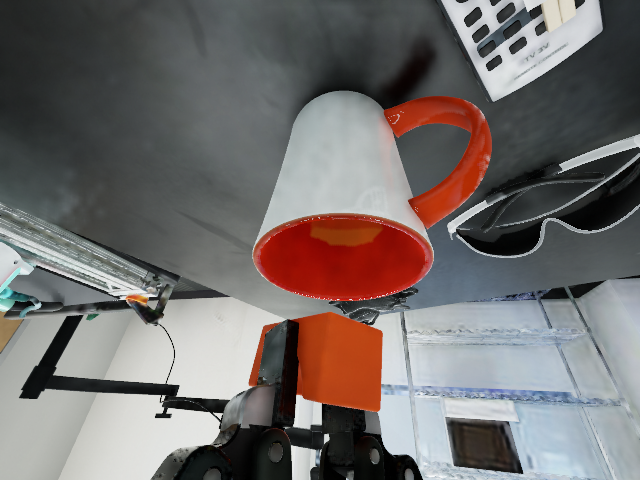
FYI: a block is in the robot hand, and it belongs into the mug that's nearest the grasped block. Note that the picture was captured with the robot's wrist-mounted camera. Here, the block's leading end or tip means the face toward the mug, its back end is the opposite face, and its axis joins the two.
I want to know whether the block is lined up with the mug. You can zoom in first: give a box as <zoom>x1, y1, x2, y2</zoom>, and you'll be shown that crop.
<zoom>170, 140, 510, 480</zoom>
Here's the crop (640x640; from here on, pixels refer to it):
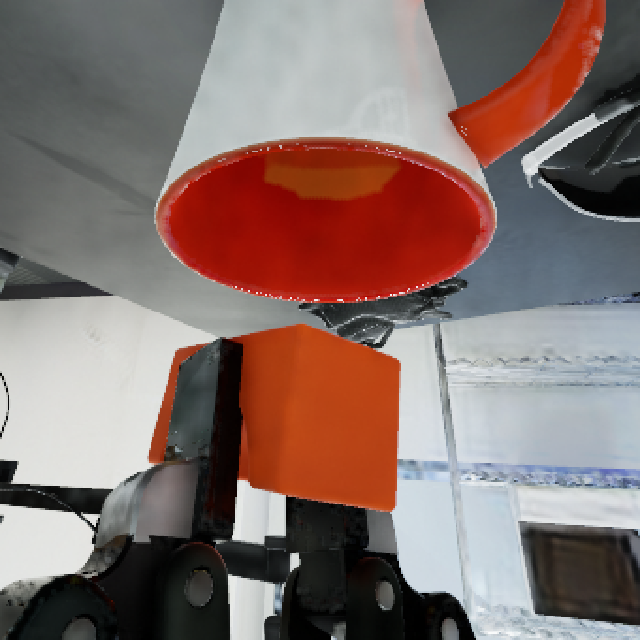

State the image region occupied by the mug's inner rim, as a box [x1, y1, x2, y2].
[168, 151, 482, 300]

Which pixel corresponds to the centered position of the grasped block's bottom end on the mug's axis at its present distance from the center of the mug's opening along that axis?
(320, 344)

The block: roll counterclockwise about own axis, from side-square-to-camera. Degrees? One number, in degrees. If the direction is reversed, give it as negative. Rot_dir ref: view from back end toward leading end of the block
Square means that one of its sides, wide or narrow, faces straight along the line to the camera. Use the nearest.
-33

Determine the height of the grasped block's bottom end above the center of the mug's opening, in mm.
26.8

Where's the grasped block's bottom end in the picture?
(274, 352)

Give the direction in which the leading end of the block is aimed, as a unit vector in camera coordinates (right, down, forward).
[0.16, -0.85, 0.51]

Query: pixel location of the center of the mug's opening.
(321, 245)

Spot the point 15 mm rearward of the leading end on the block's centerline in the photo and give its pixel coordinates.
(264, 414)

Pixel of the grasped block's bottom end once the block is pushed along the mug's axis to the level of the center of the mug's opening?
(279, 258)

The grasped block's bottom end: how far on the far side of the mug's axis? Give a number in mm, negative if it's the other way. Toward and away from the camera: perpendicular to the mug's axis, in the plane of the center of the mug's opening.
9.0

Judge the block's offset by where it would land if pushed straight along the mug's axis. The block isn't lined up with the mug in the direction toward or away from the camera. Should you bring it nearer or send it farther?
Nearer

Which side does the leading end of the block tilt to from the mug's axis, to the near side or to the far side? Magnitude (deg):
3 deg to the near side

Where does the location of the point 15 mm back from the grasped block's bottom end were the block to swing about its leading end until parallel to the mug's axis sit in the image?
(271, 415)

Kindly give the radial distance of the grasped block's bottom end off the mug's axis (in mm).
14.7
